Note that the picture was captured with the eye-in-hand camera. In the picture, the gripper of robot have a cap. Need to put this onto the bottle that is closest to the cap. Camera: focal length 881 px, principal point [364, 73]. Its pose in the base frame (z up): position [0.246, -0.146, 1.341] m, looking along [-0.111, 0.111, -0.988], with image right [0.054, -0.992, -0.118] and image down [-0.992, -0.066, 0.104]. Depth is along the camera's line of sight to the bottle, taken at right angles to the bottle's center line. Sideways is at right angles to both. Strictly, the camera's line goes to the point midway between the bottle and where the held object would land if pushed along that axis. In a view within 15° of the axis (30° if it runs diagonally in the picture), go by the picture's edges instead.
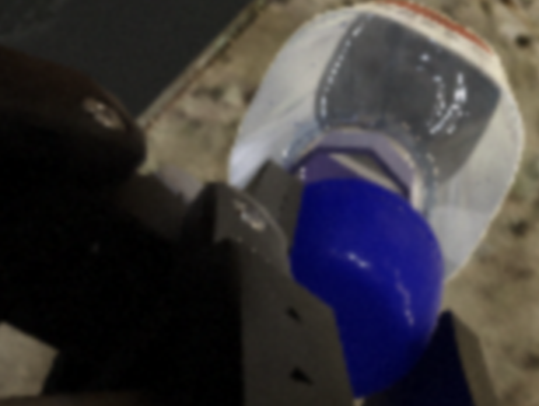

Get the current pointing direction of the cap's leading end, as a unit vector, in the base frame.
[0.26, -0.09, -0.96]

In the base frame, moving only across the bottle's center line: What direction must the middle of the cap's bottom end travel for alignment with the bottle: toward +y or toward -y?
+y

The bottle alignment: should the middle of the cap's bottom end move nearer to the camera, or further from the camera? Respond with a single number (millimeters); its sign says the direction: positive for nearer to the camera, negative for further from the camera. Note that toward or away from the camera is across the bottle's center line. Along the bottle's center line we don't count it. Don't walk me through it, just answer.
1.8

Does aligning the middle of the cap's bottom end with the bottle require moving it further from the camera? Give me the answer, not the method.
no

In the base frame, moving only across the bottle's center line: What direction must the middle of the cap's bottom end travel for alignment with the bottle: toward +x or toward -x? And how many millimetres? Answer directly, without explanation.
+x, 3.6 mm

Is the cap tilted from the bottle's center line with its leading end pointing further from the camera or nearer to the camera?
nearer

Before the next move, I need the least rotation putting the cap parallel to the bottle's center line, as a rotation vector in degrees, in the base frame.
[5, 15, 0]

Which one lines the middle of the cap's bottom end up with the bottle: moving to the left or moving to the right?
left

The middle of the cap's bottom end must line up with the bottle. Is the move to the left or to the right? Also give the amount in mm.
left, 5.1 mm
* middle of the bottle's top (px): [341, 213]
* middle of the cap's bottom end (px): [353, 256]
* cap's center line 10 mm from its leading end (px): [339, 290]
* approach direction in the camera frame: [0.12, -0.10, 0.99]
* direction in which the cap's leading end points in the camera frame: [0.21, -0.35, 0.91]
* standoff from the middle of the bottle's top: 13.1 mm
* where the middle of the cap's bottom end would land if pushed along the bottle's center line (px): [362, 233]
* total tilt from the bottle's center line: 15.8°
